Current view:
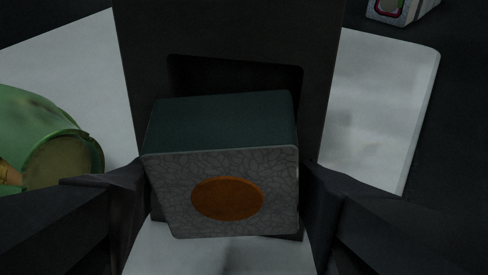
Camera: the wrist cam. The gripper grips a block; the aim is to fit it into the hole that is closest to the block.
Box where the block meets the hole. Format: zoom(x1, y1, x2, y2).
zoom(90, 15, 350, 275)
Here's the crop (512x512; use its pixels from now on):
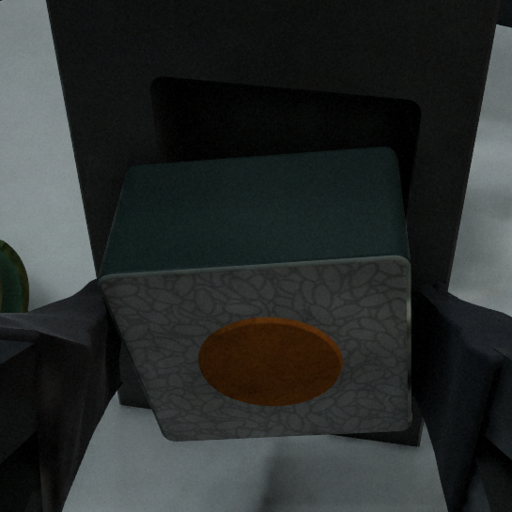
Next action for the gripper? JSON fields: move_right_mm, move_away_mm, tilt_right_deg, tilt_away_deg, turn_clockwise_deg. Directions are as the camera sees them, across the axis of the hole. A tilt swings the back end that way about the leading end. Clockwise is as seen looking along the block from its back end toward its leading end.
{"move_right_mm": -1.0, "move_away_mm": -3.9, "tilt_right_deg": -10, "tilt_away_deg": -5, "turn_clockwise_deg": 7}
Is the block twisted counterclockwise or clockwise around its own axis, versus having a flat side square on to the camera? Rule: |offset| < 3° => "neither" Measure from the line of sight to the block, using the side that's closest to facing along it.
counterclockwise
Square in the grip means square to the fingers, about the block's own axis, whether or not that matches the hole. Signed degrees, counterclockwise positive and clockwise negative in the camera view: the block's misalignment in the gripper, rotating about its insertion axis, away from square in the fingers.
12°
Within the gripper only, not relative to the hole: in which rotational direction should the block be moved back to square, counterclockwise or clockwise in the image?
Clockwise
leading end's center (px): (275, 245)
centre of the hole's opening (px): (282, 202)
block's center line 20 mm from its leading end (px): (271, 353)
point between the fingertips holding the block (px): (276, 321)
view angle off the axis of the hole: 36°
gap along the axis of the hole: 5.7 mm
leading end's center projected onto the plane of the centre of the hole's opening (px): (282, 223)
